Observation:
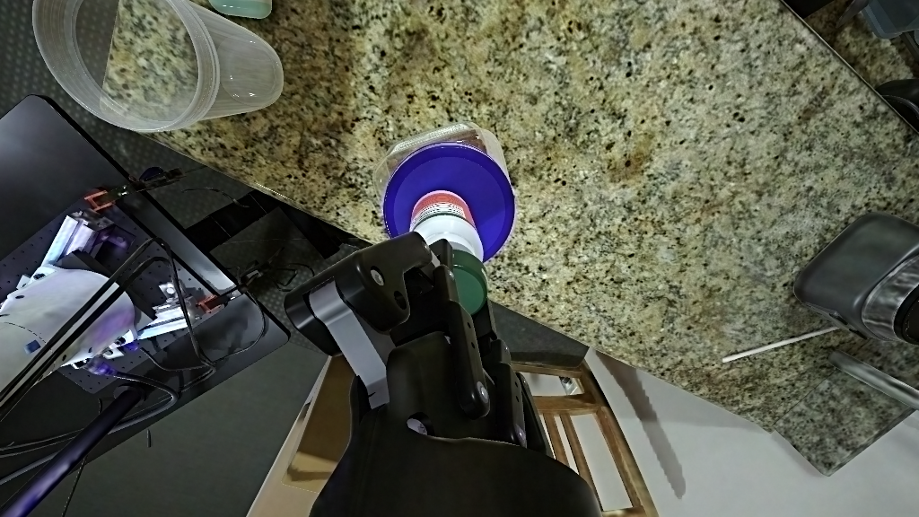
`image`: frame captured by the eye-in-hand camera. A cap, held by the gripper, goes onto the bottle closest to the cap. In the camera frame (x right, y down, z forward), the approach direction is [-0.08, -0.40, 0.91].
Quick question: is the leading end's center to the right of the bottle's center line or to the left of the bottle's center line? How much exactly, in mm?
3.8 mm right
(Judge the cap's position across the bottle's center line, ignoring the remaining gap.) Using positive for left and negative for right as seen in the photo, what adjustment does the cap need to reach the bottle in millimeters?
+3.8 mm
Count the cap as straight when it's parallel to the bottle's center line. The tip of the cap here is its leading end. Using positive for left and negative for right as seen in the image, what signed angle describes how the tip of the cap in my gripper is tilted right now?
-10°
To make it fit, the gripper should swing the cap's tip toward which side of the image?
Left
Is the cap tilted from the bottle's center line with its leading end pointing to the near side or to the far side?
near side
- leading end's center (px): (454, 277)
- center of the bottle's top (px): (446, 270)
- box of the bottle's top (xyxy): [415, 241, 478, 298]
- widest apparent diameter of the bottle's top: 63 px
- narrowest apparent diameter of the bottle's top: 56 px
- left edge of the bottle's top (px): (415, 274)
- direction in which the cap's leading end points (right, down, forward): [0.09, -0.54, 0.84]
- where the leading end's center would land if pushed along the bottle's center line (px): (453, 270)
